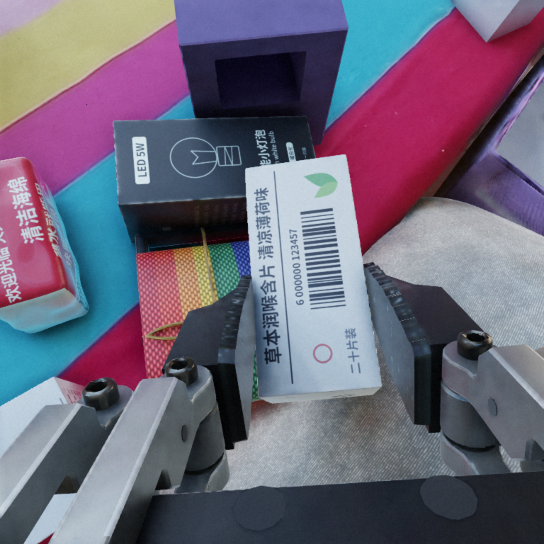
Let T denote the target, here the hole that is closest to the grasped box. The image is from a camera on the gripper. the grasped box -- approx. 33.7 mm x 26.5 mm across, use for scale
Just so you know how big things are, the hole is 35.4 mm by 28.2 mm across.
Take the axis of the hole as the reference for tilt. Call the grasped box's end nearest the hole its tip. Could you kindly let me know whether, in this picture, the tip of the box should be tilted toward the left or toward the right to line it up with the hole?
The tip should be tilted toward the left.

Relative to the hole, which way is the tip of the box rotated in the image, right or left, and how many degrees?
Right, 4 degrees

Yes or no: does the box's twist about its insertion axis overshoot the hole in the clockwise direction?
No

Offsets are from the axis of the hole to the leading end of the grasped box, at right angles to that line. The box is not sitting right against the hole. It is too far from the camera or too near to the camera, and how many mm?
Too near to the camera, by 7.8 mm.

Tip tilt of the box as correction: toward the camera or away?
As correction, the tip should be tilted 4° toward the camera.

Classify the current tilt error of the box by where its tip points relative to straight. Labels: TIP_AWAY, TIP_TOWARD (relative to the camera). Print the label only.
TIP_AWAY

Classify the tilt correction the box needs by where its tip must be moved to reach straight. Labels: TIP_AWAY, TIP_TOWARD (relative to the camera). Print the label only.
TIP_TOWARD

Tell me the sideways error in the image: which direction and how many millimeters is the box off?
Right, 7.0 mm

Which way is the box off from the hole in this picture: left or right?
right

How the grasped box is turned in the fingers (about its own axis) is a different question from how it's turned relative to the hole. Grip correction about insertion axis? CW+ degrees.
+3°
